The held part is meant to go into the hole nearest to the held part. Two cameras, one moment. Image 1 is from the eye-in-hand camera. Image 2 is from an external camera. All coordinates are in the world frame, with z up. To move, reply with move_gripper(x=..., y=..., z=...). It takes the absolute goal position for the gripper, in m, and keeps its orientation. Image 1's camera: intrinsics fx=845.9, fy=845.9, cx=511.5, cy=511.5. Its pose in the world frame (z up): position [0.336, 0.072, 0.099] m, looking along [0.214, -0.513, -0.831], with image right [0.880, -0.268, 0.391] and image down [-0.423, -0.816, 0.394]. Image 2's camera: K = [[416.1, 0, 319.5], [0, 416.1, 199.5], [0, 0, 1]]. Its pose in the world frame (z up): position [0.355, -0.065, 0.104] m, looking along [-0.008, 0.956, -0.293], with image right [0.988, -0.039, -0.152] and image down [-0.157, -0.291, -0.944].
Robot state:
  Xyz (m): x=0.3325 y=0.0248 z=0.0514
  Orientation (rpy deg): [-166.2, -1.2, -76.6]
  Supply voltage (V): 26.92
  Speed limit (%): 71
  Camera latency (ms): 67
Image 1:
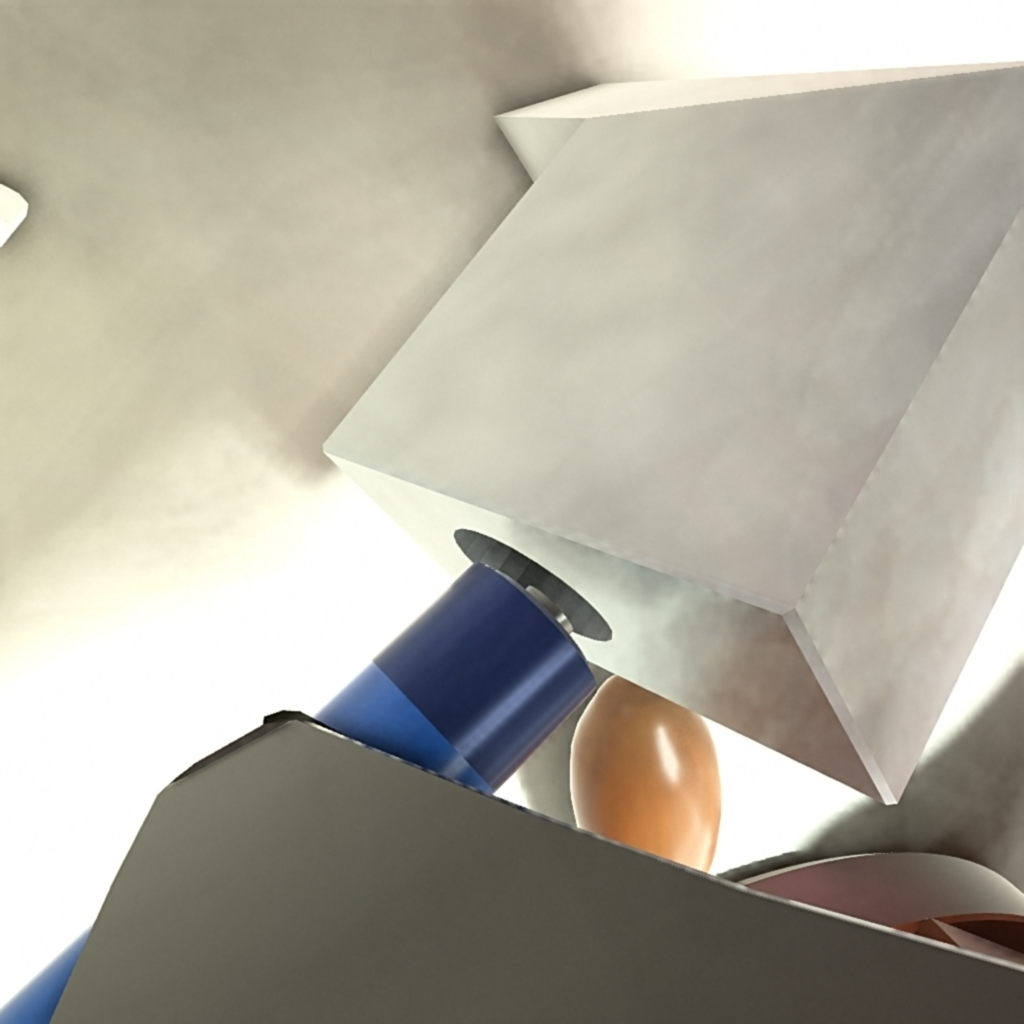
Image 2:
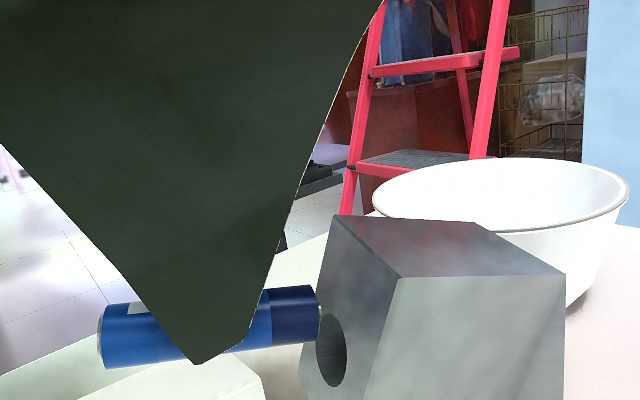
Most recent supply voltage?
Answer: 26.92 V
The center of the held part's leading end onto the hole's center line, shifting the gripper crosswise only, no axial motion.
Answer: move_gripper(x=0.3314, y=0.0201, z=0.0434)
